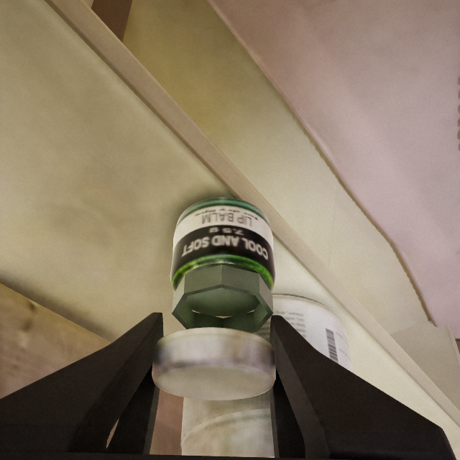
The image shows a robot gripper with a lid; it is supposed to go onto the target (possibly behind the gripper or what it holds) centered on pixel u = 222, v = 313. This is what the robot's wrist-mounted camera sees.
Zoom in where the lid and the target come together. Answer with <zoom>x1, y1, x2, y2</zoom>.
<zoom>150, 240, 360, 450</zoom>
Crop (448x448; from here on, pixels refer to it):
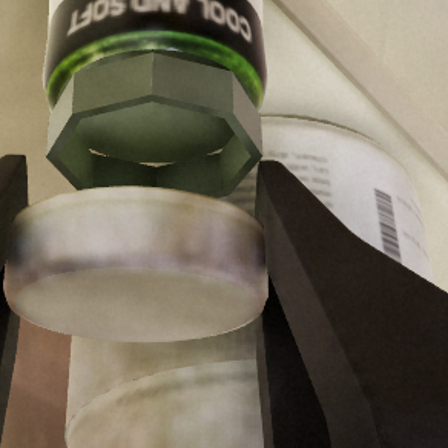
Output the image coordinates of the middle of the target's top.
[154, 156]
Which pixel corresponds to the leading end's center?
[137, 235]
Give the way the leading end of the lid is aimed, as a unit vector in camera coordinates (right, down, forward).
[0.02, -0.84, 0.54]
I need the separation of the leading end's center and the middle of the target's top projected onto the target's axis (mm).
8.1 mm
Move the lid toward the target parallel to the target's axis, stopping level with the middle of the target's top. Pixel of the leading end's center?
[138, 179]
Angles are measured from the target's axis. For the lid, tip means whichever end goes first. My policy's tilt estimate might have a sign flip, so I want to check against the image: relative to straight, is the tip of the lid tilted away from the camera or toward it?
The tip is tilted toward the camera.
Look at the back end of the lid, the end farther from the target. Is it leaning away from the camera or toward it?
Away
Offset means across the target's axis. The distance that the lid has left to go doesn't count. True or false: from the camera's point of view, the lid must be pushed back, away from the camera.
False
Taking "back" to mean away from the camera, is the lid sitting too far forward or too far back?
too far back
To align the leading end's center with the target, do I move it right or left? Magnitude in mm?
Right, 1.9 mm
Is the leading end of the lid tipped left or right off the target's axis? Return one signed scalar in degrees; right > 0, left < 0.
1
